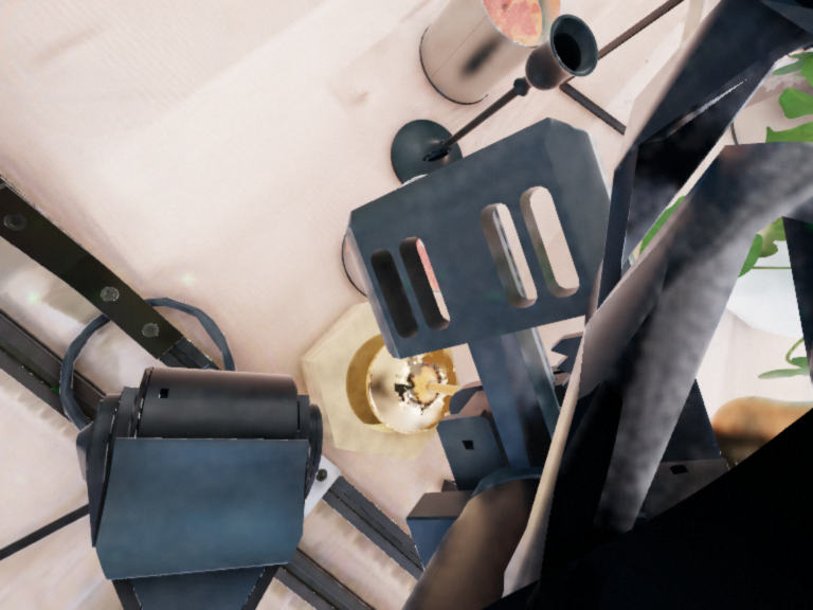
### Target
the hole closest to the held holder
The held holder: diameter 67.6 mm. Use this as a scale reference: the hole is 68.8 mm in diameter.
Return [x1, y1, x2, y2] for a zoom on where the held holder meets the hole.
[290, 270, 490, 470]
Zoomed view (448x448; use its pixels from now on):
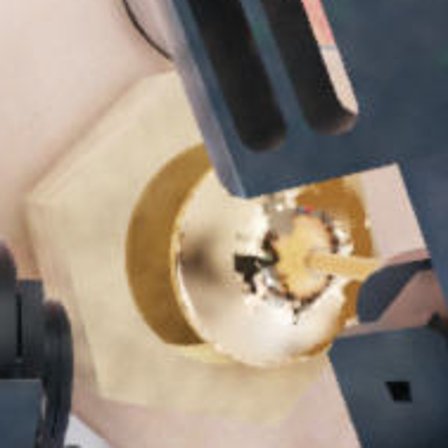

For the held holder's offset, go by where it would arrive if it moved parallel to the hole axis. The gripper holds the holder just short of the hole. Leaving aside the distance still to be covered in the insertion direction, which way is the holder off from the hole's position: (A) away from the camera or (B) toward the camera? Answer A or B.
A

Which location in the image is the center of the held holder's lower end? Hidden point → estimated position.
x=272, y=254

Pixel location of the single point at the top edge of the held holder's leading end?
x=293, y=148

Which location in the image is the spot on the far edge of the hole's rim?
x=329, y=270

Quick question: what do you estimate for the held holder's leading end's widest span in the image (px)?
220 px

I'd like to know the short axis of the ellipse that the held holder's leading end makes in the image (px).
196 px

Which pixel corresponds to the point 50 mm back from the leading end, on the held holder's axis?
x=350, y=267

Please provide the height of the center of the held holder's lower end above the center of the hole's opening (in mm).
0.8 mm

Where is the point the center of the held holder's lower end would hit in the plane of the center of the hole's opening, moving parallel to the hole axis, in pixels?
x=271, y=254

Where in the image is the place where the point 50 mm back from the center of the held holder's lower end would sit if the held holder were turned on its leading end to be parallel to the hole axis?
x=351, y=270

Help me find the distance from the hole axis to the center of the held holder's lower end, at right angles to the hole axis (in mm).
13.1 mm

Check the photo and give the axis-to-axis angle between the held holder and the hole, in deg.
1°
